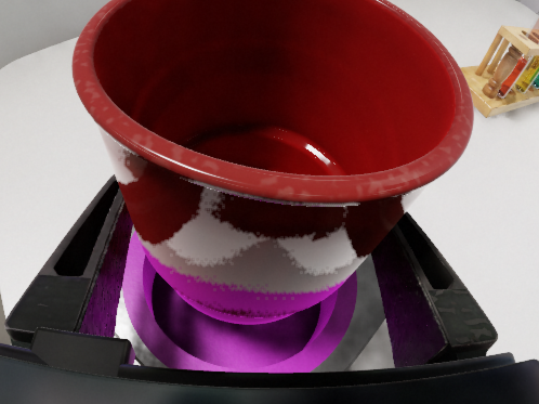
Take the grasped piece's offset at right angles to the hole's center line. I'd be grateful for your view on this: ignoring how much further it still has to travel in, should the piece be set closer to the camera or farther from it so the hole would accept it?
closer
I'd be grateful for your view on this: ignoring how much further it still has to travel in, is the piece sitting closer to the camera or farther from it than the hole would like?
farther
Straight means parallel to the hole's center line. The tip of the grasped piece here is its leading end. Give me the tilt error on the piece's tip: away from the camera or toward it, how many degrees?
Away from the camera, 2°
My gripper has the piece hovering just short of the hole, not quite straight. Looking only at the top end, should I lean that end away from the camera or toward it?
Away from the camera.
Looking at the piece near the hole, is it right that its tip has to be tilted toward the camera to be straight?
Yes
